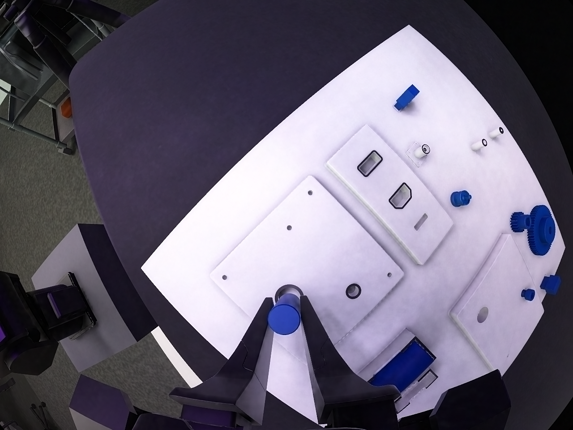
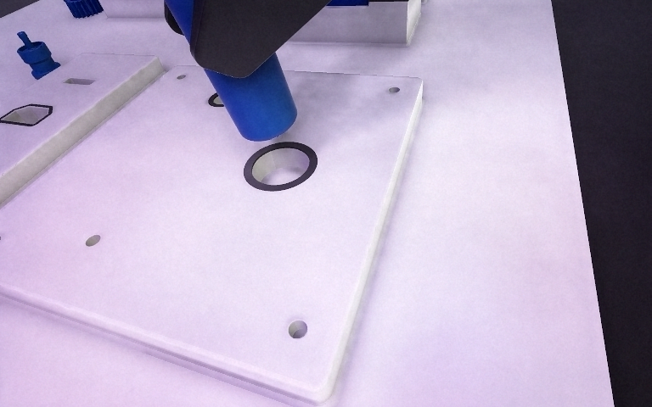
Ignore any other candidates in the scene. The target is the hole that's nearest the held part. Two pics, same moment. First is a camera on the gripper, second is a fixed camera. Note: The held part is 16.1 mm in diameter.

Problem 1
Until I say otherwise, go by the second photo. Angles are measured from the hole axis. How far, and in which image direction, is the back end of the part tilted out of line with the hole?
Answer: 8° to the left
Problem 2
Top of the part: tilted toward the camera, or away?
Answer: Toward
